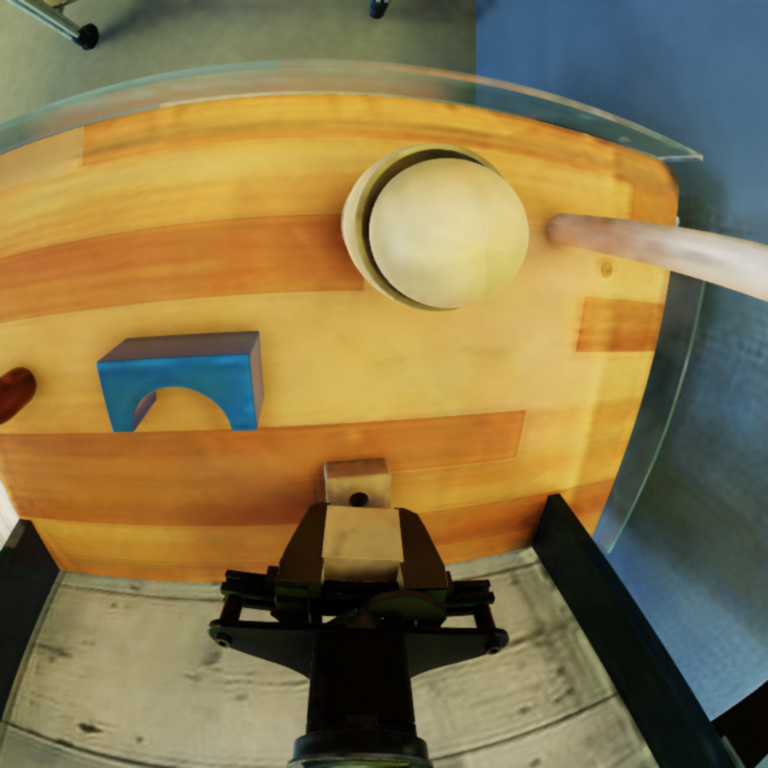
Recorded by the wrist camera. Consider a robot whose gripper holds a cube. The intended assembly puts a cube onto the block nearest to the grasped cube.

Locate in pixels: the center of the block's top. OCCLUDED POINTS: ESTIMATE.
(359, 501)
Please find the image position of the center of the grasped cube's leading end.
(360, 531)
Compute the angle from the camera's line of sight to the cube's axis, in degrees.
45
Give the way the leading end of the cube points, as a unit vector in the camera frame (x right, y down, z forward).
[-0.04, -0.41, 0.91]
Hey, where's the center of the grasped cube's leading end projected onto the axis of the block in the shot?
(364, 526)
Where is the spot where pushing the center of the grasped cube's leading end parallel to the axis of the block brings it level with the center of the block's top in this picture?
(355, 505)
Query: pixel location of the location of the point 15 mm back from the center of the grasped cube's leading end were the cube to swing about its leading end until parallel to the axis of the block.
(365, 556)
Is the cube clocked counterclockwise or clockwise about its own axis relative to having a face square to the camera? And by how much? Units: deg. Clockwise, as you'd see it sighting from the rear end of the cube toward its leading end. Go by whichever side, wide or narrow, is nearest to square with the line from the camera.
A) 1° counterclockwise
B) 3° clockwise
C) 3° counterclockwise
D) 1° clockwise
B
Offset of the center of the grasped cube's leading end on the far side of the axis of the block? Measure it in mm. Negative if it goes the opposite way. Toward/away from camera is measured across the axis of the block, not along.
2
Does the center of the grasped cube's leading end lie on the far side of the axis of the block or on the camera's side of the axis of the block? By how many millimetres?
2 mm to the far side
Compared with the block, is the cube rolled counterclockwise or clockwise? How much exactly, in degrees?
4° clockwise
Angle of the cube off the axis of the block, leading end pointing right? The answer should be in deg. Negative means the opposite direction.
8
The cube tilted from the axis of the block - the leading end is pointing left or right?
right
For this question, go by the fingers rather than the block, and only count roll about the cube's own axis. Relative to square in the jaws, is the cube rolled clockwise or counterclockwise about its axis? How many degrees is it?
1° clockwise
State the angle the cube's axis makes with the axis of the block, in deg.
8
